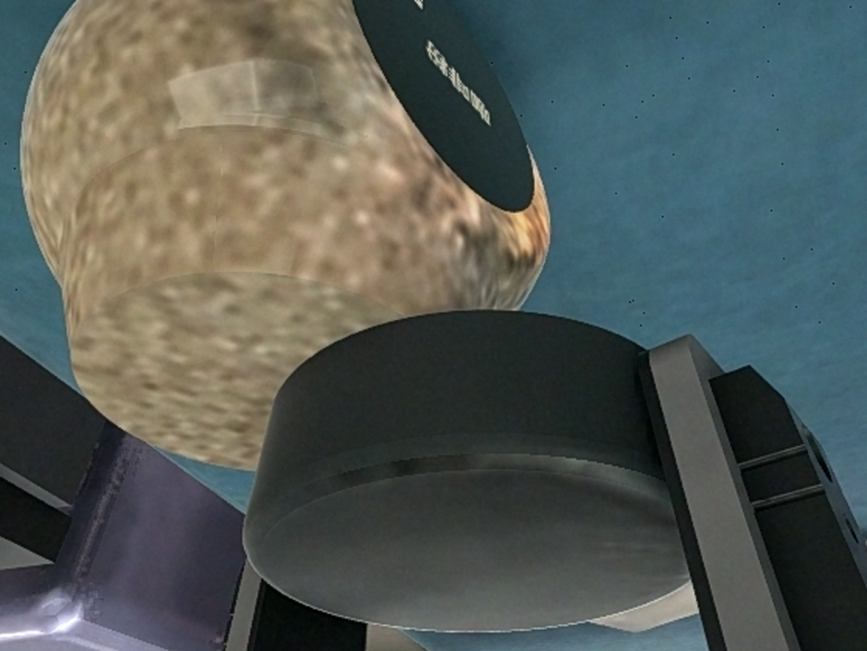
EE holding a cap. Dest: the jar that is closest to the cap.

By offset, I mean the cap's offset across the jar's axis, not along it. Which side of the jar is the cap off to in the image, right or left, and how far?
Right, 32.2 mm

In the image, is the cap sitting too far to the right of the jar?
Yes

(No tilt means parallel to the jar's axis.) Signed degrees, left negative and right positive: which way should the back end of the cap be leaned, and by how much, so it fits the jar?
+2°

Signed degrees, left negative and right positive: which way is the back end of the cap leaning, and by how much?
-2°

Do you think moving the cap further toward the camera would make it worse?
No

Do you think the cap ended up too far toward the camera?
No

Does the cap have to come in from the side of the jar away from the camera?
Yes
